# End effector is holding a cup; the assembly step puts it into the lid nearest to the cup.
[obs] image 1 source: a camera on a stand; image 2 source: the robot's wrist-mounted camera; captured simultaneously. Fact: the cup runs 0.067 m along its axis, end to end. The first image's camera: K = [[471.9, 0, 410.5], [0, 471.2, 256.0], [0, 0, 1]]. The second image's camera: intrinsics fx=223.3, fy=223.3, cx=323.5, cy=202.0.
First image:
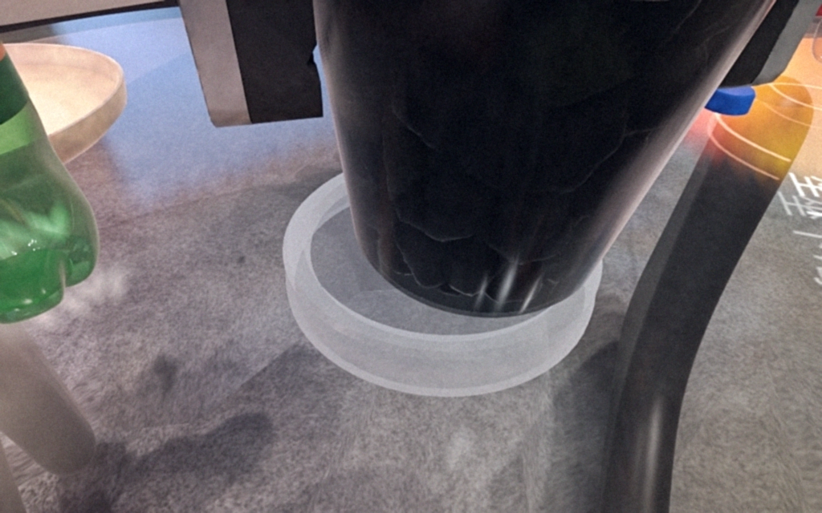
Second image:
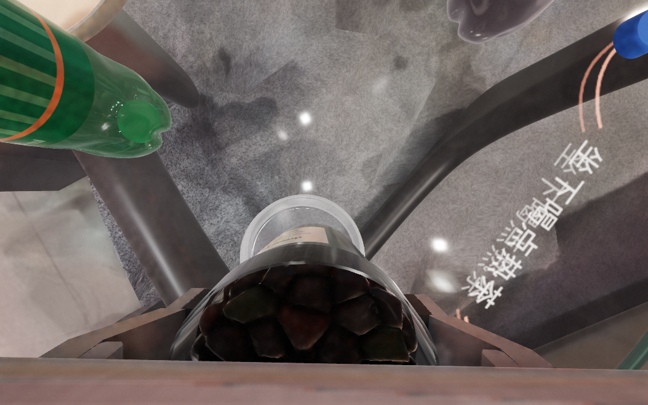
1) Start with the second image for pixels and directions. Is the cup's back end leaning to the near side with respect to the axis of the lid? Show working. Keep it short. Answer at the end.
Leading end at [312, 269]
50 mm back along its center line: [308, 338]
If it were straight, that would be at [305, 327]
The difference has a component of 11.0 px to the far side
At about 3.07 px/mm, that's 11.0 / 3.07 = 3.6 mm
Its back end leans asin(3.6 / 50) = 4° that way, so its leading end points to the near side
So: No
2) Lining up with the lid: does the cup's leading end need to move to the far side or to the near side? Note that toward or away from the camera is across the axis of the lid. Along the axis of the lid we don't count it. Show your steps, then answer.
The second image: leading end at [312, 269], lid at [302, 259]
The first image: leading end at [474, 225], lid at [441, 228]
Let g be the gap along the axis, d the offset away from the second image's camera, and s the offset to the right in the second image
s ≈ 6.5 mm
In the second image it looks 3.4 mm out along the axis: 0.32 g + 0.94 d - 0.08 s = 3.4
In the first image it looks 1.1 mm out along the axis: 0.79 g - 0.6 d + 0.11 s = 1.1
Solving: g = 2.9 mm, d = 3.2 mm
So: Near side
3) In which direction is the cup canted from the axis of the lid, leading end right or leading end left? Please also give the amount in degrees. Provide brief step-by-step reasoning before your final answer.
Leading end at [312, 269]
50 mm back along its center line: [308, 338]
If it were straight, that would be at [305, 327]
The difference has a component of 4.8 px right
At about 3.2 px/mm, that's 4.8 / 3.2 = 1.5 mm
Its back end leans asin(1.5 / 50) = 2° that way, so its leading end points left
So: Left, 2 degrees
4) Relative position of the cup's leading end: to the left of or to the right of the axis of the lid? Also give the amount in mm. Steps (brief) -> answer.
Leading end at [312, 269], lid at [302, 259]
Gap along the axis ≈ 2.9 mm
Pushed straight in, it lands at [313, 267]
Its miss has a component of 11.9 px right
Scale that way ≈ 1.83 px/mm
Offset = 11.9 / 1.83 = 6.5 mm
So: Right, 6.5 mm
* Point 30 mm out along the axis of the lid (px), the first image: [450, 97]
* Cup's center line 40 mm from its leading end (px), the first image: [511, 30]
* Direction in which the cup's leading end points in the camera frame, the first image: [-0.05, 0.70, 0.71]
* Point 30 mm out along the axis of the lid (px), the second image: [295, 282]
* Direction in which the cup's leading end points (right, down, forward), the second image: [-0.02, -0.14, 0.99]
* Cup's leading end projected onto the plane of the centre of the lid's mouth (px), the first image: [472, 236]
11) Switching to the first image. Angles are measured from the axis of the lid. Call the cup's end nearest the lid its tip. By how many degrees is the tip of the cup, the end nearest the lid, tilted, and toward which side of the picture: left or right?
3° to the left
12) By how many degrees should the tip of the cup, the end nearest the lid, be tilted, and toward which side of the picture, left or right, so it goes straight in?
3° to the right
